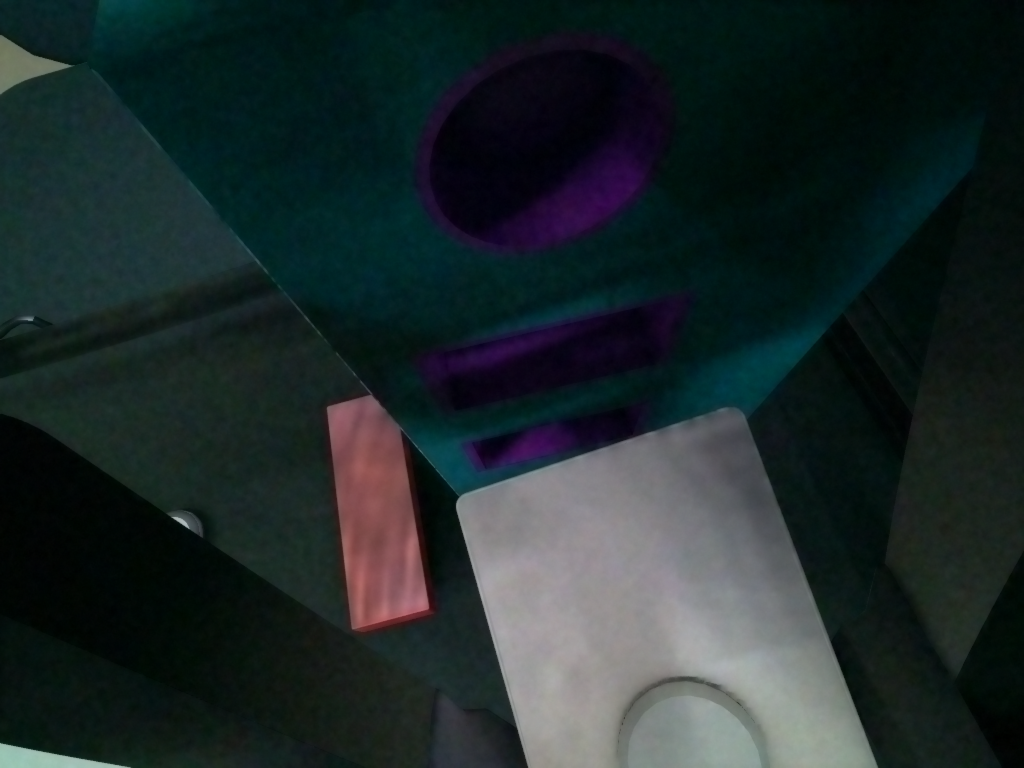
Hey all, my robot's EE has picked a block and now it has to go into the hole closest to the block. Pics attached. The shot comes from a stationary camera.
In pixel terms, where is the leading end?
(595, 449)
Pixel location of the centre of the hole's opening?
(554, 360)
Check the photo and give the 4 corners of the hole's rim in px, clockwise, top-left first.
(425, 356), (681, 297), (657, 364), (454, 411)
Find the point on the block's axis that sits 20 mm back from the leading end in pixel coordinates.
(639, 589)
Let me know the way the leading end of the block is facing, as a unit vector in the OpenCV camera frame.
[-0.27, -0.94, 0.21]
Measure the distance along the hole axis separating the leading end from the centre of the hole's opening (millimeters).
17.5
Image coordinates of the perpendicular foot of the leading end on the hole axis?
(582, 460)
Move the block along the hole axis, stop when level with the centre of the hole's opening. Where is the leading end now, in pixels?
(565, 346)
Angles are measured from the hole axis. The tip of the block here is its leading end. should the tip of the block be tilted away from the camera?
yes
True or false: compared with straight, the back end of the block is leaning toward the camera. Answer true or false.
false
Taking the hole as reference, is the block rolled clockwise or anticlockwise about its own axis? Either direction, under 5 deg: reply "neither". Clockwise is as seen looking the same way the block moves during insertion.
anticlockwise
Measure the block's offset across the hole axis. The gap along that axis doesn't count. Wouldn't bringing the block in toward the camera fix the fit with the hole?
No
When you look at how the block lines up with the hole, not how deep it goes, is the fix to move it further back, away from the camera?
Yes
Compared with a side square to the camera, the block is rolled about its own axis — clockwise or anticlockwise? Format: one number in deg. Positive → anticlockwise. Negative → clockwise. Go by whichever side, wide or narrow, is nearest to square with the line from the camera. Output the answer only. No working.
1
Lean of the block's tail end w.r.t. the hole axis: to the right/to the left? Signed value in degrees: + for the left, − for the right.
-1
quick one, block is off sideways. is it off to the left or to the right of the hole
to the right
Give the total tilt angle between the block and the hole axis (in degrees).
13
